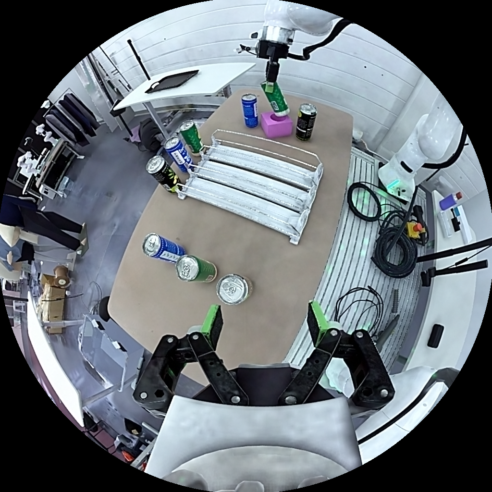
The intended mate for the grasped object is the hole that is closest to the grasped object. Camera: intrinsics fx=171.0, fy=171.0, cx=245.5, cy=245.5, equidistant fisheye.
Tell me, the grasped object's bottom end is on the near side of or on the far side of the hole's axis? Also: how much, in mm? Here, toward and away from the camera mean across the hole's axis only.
Can't tell exactly from this view: somewhere between 1.0 mm to the far side and 28.0 mm to the far side. I'd look again from closer, or from another side.

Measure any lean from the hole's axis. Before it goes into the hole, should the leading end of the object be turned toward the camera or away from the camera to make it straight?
away

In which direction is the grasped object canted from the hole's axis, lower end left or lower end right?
right
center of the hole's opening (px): (278, 117)
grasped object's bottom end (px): (283, 113)
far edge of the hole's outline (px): (278, 113)
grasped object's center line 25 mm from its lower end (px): (280, 107)
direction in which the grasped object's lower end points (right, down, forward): [0.46, 0.41, 0.79]
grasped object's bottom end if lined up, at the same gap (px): (278, 114)
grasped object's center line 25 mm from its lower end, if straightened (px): (283, 108)
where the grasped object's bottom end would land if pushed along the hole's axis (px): (282, 116)
